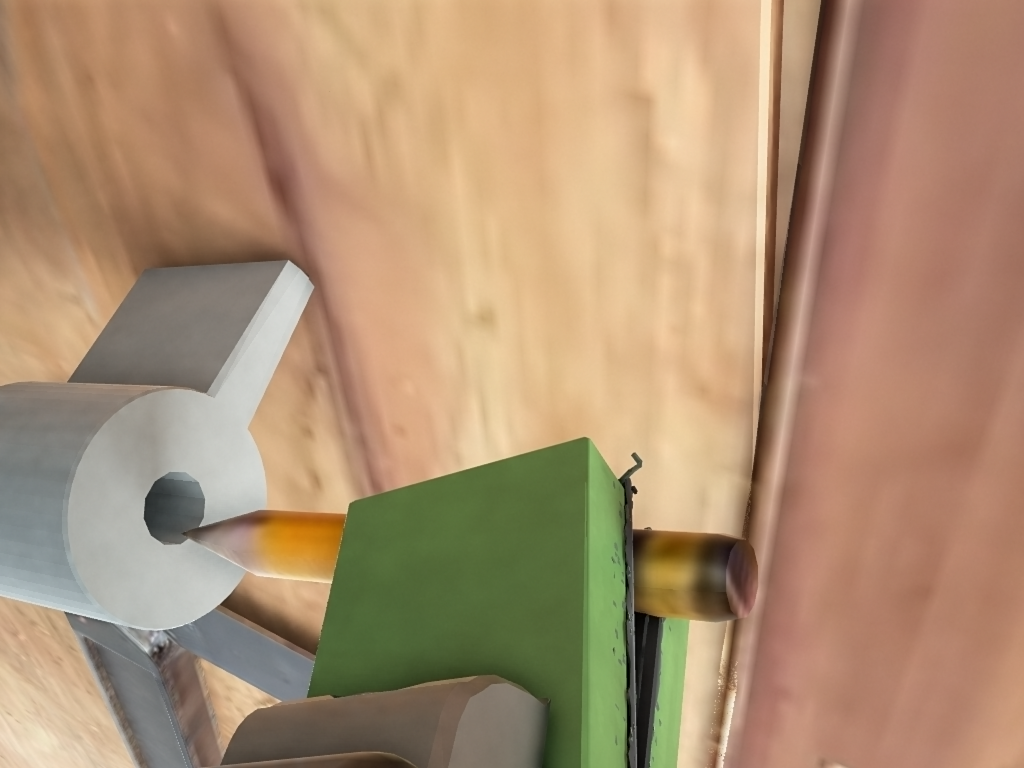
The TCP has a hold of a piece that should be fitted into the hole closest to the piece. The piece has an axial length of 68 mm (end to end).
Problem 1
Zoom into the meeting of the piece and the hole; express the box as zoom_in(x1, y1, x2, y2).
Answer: zoom_in(60, 380, 410, 730)
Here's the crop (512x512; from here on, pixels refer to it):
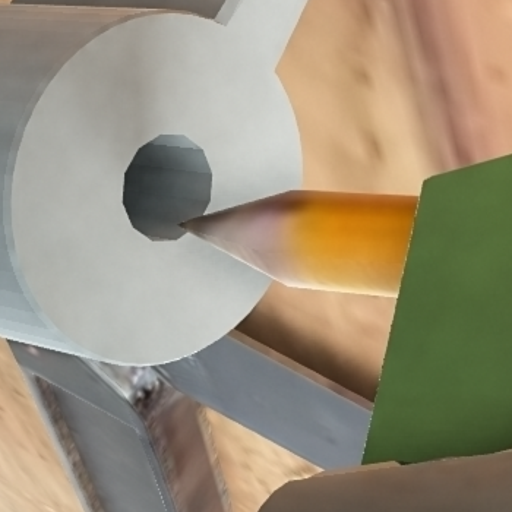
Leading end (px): [177, 225]
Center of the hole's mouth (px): [168, 187]
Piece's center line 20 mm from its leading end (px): [364, 238]
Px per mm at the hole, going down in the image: 12.7
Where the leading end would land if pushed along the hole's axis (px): [142, 219]

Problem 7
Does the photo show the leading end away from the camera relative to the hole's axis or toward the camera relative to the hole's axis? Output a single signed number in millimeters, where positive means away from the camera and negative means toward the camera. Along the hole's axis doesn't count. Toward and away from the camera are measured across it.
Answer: -1.8

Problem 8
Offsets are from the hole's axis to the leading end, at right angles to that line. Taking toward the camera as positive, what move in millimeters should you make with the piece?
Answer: -1.8 mm

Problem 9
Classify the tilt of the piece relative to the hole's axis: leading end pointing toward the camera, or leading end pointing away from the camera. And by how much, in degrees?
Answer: Toward, 2°

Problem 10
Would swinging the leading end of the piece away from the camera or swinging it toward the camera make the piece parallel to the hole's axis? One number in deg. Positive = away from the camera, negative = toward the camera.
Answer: 2

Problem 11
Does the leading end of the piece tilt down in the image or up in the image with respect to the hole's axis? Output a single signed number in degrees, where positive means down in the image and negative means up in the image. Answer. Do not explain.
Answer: 3

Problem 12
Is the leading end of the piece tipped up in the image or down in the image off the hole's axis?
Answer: Down

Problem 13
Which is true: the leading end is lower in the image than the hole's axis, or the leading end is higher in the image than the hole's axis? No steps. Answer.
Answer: Lower

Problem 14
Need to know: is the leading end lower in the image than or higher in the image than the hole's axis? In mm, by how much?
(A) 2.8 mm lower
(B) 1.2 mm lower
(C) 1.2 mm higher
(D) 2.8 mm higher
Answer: A
